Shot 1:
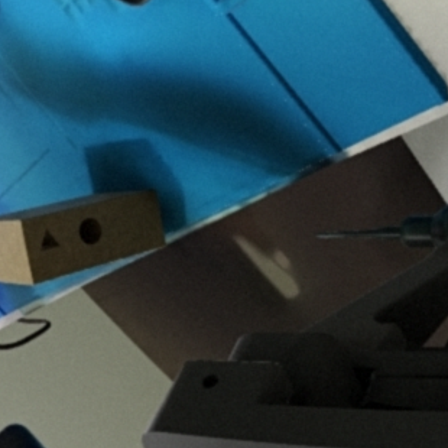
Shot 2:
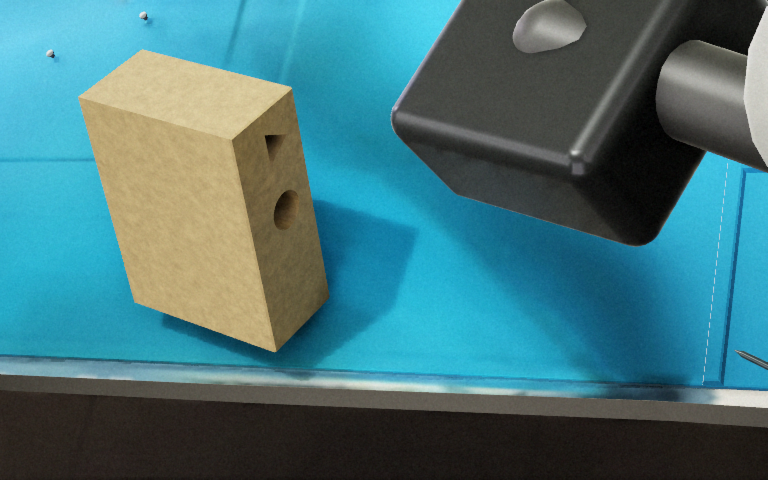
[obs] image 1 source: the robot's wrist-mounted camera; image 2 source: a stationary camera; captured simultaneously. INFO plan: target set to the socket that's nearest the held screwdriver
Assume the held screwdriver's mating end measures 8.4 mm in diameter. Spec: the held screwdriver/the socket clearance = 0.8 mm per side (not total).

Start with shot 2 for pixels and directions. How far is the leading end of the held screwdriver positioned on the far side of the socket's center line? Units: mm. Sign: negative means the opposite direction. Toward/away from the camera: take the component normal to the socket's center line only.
-2.1
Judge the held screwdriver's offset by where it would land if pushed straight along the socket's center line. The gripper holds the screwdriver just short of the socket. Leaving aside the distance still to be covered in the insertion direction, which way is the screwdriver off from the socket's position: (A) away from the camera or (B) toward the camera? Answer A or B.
B
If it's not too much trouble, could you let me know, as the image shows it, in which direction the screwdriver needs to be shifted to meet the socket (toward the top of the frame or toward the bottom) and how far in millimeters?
Toward the top of the frame, 1.0 mm
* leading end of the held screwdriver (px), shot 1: (313, 235)
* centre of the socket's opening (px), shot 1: (90, 231)
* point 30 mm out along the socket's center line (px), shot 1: (135, 230)
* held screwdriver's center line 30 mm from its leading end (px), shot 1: (415, 232)
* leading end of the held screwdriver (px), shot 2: (734, 349)
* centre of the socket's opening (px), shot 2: (286, 210)
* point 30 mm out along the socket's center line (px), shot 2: (392, 242)
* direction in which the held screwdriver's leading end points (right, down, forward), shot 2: [-0.82, -0.41, 0.40]
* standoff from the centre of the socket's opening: 113.3 mm
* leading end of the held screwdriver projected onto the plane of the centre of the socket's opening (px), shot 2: (280, 212)
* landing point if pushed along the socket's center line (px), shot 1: (89, 237)
